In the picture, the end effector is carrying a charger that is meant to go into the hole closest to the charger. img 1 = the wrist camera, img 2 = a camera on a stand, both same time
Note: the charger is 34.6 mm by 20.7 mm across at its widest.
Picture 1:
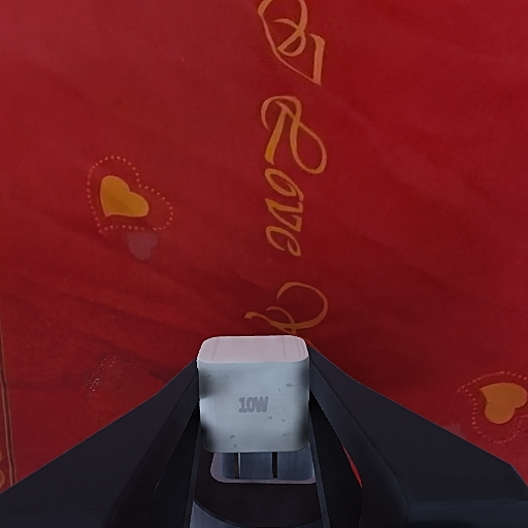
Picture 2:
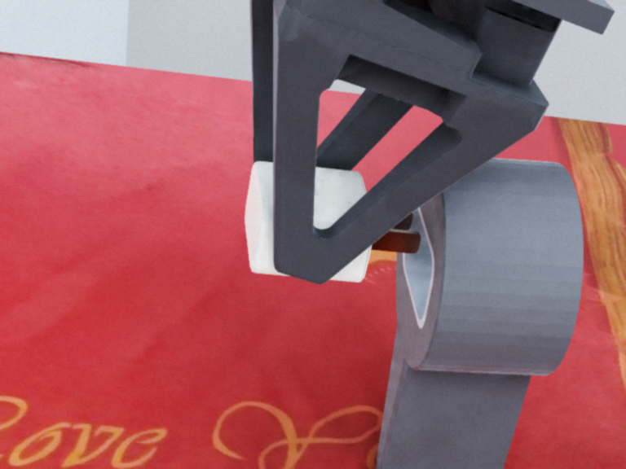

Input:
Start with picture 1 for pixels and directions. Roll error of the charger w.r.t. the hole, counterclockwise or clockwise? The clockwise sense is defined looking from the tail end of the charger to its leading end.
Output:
counterclockwise

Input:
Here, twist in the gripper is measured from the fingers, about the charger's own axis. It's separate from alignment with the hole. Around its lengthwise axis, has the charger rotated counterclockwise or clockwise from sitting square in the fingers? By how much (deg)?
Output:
clockwise, 1°

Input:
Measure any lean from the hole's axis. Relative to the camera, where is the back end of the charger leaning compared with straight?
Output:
Toward the camera

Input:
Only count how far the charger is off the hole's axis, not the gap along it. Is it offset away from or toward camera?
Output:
Toward

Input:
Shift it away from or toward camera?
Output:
Away

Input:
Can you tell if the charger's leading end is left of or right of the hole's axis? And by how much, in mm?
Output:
left, 3.9 mm

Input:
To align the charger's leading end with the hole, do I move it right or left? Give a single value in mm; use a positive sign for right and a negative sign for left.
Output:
3.9
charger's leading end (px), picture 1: (256, 473)
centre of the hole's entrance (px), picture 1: (267, 459)
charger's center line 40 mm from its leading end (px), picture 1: (253, 364)
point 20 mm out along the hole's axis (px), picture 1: (267, 409)
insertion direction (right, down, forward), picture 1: [0.00, 0.99, 0.14]
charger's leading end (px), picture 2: (415, 231)
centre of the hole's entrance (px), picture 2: (417, 261)
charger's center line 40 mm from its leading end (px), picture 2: (274, 217)
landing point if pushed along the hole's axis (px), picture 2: (426, 232)
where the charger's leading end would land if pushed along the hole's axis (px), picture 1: (256, 482)

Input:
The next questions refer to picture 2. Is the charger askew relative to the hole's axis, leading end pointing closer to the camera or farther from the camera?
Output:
farther

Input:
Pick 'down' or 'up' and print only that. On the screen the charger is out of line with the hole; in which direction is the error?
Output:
up

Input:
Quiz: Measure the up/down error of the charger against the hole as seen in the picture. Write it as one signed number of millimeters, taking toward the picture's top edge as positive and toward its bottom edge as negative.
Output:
+8.4 mm
